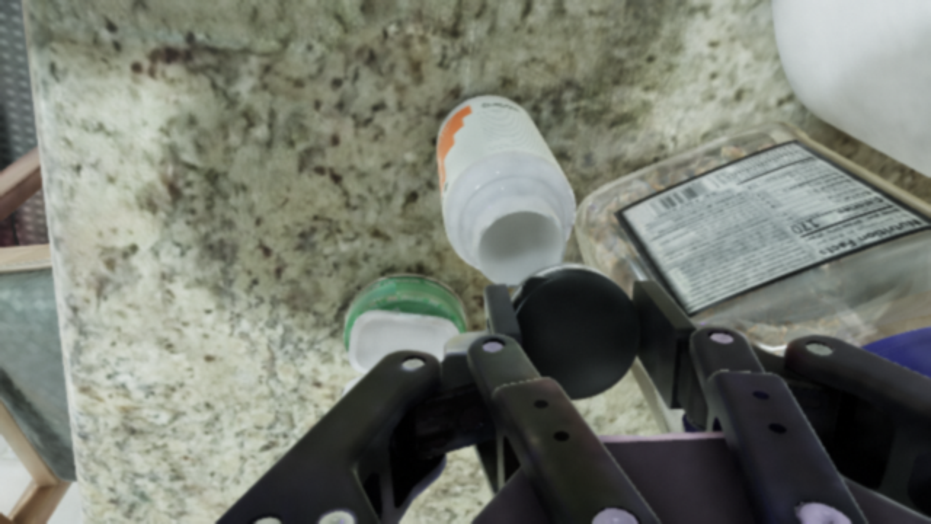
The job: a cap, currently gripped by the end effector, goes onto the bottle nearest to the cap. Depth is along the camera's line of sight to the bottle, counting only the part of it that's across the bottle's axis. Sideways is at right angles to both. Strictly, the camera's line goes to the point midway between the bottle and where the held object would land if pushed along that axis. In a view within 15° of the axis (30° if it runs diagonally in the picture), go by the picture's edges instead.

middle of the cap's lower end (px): (565, 324)
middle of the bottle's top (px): (520, 249)
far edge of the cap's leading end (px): (586, 380)
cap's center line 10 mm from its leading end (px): (570, 333)
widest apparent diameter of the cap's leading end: 127 px
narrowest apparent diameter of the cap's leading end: 121 px
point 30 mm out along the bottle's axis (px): (537, 302)
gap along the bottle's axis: 24.1 mm
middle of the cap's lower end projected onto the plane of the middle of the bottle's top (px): (549, 281)
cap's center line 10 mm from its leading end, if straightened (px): (573, 345)
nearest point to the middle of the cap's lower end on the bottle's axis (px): (534, 290)
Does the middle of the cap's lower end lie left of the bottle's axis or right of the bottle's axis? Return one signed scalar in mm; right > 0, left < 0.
5.6
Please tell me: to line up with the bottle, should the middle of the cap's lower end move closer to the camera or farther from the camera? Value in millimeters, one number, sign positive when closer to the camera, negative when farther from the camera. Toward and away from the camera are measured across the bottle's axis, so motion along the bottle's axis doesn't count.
16.8
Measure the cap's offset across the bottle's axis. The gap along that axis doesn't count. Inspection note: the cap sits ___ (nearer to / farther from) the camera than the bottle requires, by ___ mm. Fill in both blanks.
Farther from, 16.8 mm
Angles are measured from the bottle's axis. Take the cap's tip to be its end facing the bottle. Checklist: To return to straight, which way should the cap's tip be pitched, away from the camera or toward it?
The tip should be pitched 24° toward the camera.
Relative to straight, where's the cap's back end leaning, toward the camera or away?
It's leaning toward the camera.
